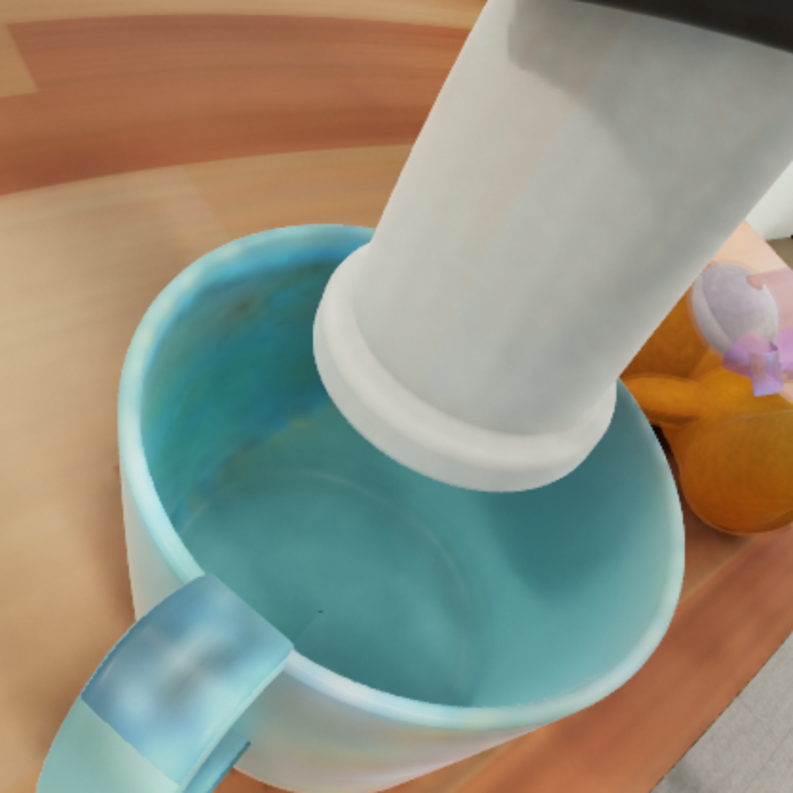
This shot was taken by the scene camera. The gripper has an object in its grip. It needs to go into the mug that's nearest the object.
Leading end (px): (459, 368)
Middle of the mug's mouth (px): (434, 427)
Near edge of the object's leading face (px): (395, 467)
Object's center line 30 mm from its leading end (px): (616, 113)
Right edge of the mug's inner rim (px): (670, 580)
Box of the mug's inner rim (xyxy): [139, 231, 673, 704]
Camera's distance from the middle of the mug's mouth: 8.1 cm
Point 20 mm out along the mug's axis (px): (539, 274)
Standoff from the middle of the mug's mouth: 4 mm
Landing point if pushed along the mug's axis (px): (444, 392)

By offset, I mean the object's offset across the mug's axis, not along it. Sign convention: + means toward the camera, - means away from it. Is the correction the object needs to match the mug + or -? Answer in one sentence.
The correction is +.

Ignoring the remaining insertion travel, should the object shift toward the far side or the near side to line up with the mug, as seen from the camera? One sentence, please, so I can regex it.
It should shift toward the near side.

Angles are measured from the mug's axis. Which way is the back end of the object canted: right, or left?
It's canted left.

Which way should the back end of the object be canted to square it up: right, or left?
It should be canted right.

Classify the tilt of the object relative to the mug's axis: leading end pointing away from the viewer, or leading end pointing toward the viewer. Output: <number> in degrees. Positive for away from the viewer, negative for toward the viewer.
3

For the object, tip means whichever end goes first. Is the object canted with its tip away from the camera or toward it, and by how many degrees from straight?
Tip away from the camera, 3°
